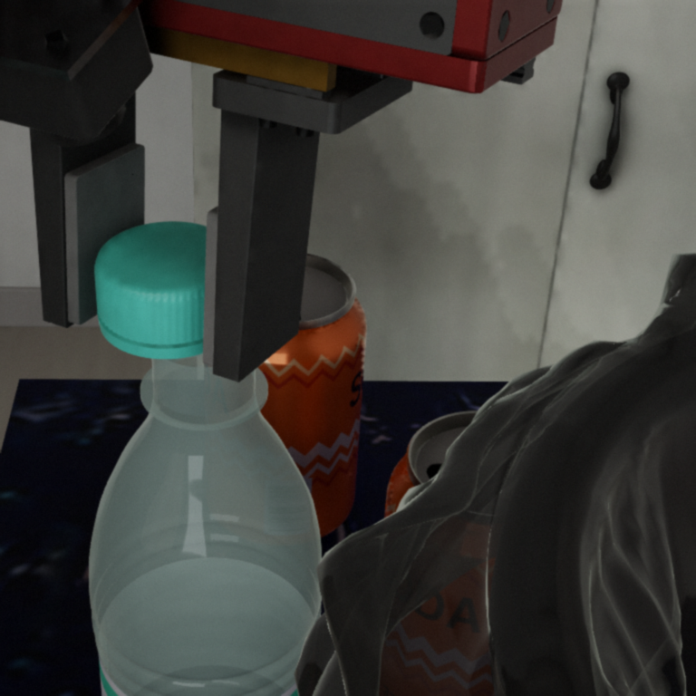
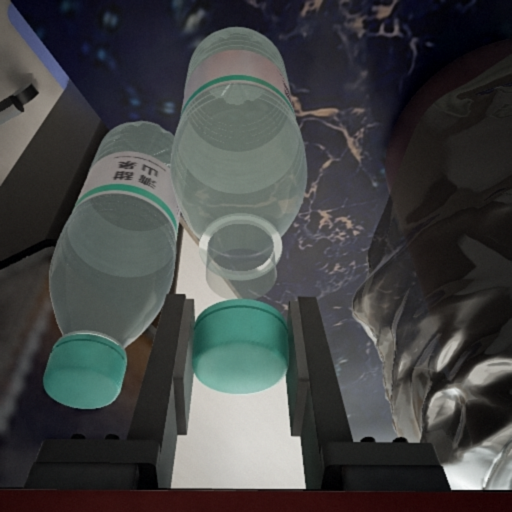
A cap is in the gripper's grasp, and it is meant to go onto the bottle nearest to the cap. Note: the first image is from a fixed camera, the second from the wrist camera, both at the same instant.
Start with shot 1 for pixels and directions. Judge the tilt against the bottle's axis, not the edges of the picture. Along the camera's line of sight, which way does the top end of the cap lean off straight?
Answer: Toward the camera
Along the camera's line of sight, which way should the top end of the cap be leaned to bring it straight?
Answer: Away from the camera
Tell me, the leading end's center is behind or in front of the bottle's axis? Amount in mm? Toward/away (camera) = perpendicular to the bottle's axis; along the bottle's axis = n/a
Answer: In front, 12 mm
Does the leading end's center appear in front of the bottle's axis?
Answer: Yes
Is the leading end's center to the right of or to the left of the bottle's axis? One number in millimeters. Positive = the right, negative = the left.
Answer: -7
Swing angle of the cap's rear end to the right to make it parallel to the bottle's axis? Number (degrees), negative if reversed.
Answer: 2
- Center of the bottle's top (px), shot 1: [204, 385]
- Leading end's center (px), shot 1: [171, 316]
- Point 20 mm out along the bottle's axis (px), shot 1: [203, 318]
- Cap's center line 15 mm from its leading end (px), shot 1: [167, 261]
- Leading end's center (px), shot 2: [240, 330]
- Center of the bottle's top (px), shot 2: [240, 250]
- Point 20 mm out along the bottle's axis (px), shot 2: [241, 286]
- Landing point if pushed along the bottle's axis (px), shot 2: [239, 277]
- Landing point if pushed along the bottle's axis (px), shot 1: [174, 413]
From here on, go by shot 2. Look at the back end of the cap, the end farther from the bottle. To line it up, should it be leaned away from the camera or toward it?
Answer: Toward it
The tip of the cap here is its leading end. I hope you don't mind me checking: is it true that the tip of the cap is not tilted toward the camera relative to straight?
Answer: No
